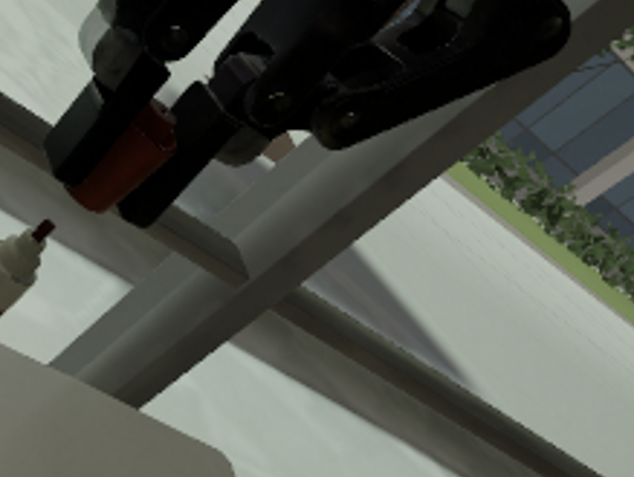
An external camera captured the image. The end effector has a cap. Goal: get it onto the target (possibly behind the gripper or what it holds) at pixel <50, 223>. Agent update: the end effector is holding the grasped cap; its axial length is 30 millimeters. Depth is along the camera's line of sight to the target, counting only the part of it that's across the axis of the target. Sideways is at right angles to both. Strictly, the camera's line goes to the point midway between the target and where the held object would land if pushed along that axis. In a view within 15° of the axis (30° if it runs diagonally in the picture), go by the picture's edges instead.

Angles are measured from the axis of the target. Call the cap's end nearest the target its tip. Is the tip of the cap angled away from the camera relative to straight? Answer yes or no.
yes
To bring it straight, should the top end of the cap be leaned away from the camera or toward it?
Lean it 5 degrees away from the camera.
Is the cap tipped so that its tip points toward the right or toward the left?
Its tip points toward the left.
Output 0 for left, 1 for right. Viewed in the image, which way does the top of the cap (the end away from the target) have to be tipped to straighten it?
0
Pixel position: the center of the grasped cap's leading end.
[83, 187]
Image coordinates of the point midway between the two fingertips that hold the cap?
[90, 187]
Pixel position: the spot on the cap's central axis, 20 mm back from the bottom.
[134, 138]
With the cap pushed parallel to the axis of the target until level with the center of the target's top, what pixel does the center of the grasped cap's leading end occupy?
[49, 223]
